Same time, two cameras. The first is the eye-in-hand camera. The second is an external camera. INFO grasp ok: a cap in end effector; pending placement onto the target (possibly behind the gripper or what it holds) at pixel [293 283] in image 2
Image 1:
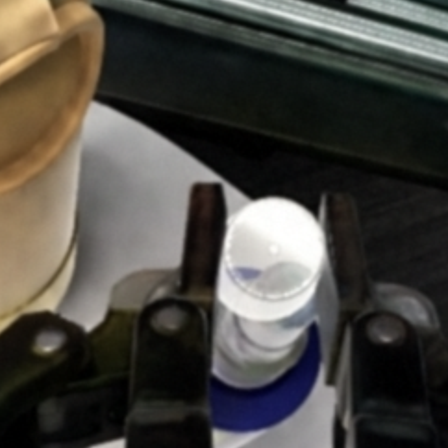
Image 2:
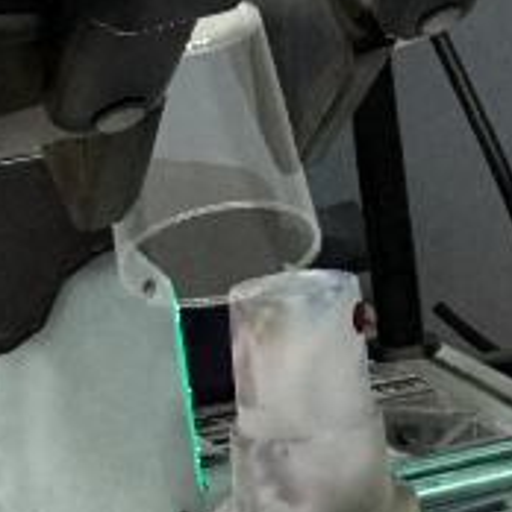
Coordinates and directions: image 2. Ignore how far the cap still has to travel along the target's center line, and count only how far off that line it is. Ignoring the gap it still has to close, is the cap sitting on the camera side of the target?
No
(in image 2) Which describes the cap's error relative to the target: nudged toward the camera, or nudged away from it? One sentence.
It's nudged away from the camera.
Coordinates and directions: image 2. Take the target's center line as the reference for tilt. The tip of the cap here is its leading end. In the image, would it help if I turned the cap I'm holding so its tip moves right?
No
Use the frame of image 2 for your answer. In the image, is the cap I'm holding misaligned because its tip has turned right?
Yes
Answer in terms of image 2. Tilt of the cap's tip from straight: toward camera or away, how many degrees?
Away, 18°
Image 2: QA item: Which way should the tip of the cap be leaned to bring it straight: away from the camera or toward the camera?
The tip should be leaned 18° toward the camera.
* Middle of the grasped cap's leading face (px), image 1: (264, 262)
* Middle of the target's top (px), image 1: (290, 294)
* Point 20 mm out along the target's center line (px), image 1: (315, 267)
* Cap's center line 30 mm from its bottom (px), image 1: (273, 250)
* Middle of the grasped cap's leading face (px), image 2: (220, 253)
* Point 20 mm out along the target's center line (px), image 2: (280, 134)
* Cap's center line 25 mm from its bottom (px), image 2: (187, 80)
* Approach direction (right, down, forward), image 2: [0.09, 1.00, 0.03]
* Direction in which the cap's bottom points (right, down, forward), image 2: [0.11, 0.93, 0.34]
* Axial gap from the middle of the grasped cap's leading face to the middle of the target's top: 5 mm
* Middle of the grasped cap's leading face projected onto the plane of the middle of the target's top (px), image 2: (223, 287)
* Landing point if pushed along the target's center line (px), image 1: (259, 269)
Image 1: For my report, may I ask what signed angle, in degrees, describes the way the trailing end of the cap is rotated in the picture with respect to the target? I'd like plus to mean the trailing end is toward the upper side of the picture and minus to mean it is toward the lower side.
-15°
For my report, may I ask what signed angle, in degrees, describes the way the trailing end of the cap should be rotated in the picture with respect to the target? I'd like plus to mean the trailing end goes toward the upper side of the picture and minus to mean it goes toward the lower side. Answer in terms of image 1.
+15°
